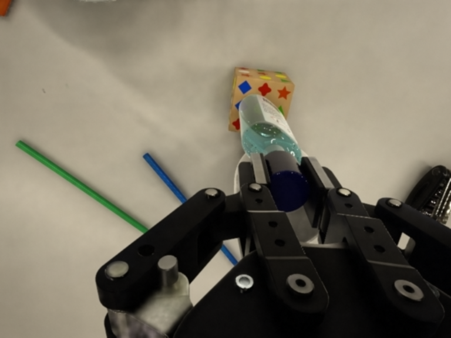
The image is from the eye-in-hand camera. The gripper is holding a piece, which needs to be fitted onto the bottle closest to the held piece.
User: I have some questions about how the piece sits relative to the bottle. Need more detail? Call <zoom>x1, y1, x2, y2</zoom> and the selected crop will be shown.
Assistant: <zoom>230, 110, 340, 220</zoom>
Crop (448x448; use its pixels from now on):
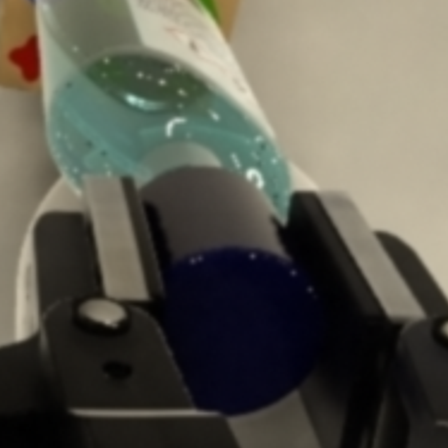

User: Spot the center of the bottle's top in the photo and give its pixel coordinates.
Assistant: (178, 183)

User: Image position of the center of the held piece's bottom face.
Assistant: (194, 241)

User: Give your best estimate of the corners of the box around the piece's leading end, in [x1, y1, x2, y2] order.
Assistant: [110, 164, 279, 314]

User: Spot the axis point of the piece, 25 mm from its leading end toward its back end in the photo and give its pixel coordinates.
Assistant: (226, 332)

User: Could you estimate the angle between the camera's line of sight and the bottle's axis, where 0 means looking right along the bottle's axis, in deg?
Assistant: 25.7°

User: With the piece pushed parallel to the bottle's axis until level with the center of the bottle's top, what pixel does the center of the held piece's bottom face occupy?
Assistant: (166, 153)

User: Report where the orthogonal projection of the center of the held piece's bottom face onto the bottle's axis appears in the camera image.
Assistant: (208, 276)

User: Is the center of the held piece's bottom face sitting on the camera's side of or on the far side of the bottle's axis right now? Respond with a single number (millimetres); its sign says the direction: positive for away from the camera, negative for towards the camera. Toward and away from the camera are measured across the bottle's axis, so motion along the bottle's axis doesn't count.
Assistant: -6.0

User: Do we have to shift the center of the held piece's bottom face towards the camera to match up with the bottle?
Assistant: No

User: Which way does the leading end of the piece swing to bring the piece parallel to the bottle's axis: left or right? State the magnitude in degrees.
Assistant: Right, 0.7°
